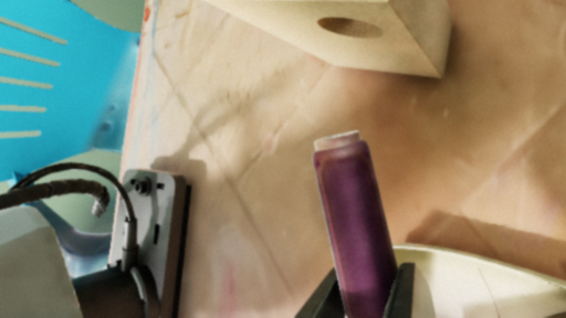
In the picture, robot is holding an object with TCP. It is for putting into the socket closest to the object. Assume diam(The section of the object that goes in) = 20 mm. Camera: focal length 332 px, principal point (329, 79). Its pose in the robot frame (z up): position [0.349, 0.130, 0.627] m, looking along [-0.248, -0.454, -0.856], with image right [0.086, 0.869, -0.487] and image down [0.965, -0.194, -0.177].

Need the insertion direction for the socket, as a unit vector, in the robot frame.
[-0.95, 0.31, 0.00]

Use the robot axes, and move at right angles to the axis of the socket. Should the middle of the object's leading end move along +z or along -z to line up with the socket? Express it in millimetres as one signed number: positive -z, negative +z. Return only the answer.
-1

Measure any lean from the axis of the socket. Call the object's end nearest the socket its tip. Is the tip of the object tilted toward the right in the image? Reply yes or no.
no

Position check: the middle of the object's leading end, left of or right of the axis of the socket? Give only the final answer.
Right

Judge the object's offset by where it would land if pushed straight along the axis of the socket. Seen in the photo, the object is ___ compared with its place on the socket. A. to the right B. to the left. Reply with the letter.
A

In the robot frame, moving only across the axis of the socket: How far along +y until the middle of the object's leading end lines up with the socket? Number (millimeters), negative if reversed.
-2
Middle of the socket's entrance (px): (350, 28)
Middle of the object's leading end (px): (336, 135)
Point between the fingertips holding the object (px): (378, 274)
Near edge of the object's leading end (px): (336, 137)
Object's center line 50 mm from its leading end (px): (370, 285)

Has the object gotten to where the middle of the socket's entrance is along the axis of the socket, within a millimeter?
No
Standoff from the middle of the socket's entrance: 38 mm
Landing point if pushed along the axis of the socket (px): (356, 29)
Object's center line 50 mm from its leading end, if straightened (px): (308, 286)
